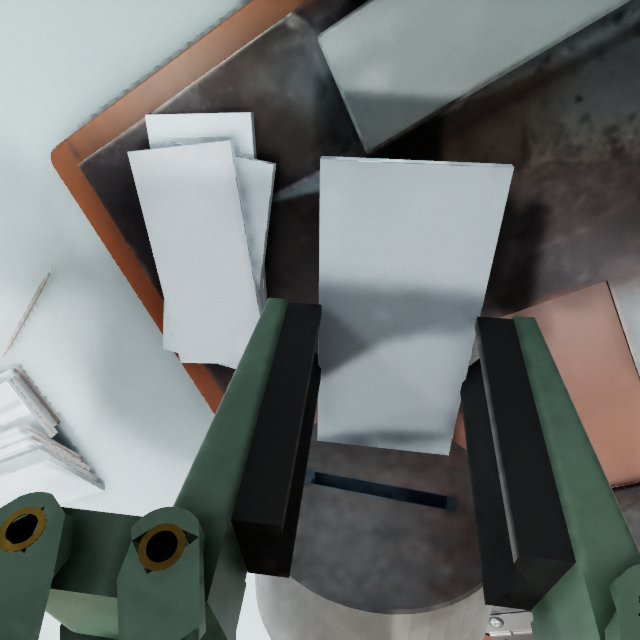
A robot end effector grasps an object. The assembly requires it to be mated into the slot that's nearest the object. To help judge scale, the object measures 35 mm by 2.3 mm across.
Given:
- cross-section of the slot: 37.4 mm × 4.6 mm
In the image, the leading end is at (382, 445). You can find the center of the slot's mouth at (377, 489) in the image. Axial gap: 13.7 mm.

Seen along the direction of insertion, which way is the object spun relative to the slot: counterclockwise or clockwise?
It's spun counterclockwise.
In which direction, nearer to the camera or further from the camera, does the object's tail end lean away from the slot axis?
nearer
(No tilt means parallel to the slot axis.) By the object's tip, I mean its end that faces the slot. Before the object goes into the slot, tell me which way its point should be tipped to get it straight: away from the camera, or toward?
Toward
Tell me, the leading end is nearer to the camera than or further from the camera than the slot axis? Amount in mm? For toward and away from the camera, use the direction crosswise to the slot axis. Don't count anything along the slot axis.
further, 2 mm
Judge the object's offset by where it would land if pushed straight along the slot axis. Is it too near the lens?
No
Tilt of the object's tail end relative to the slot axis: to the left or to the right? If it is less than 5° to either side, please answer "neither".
neither
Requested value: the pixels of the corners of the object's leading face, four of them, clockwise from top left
(319, 434), (447, 449), (448, 455), (317, 441)
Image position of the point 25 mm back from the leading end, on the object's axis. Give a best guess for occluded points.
(390, 372)
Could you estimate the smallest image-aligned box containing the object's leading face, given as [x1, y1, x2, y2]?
[317, 434, 448, 455]
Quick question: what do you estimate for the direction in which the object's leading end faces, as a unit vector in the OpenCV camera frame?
[-0.01, 0.84, 0.54]
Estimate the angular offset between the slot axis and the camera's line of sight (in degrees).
46°
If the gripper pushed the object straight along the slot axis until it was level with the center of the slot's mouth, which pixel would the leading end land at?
(378, 483)
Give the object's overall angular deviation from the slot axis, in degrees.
8°
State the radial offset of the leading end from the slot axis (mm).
2 mm
